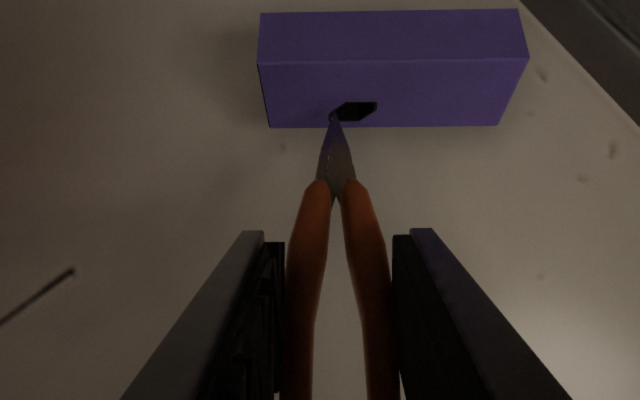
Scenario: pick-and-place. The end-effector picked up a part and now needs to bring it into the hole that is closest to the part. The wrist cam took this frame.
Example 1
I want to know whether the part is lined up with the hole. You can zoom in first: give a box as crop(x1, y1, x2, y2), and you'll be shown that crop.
crop(250, 0, 470, 220)
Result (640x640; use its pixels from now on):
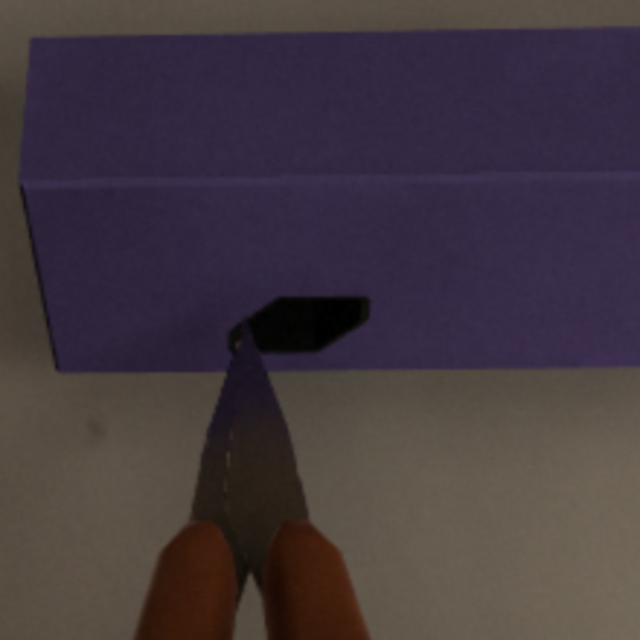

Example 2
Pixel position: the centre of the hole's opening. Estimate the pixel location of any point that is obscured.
(297,325)

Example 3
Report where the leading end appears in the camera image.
(243,322)

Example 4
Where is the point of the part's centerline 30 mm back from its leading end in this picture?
(250,587)

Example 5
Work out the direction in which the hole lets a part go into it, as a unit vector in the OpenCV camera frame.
[0.01, -0.88, 0.47]

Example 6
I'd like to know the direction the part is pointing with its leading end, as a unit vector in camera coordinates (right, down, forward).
[0.00, -0.75, 0.66]

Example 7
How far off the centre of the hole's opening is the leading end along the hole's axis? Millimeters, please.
3.6 mm

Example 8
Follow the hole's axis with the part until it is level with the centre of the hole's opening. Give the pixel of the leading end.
(243,288)

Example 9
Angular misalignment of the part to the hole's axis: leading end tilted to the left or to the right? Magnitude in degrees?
Left, 1 degree

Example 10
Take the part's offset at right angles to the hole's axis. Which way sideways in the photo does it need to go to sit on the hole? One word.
right

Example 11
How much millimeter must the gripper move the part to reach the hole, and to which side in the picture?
4.7 mm to the right

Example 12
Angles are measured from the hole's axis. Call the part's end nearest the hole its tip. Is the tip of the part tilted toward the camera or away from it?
away

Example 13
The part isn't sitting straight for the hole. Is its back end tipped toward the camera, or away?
Toward

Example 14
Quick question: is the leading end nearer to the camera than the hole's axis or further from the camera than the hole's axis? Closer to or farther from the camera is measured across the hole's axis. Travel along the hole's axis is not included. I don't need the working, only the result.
Nearer

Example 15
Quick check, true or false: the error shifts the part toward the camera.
True

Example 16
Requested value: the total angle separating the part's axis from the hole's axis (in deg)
14 degrees
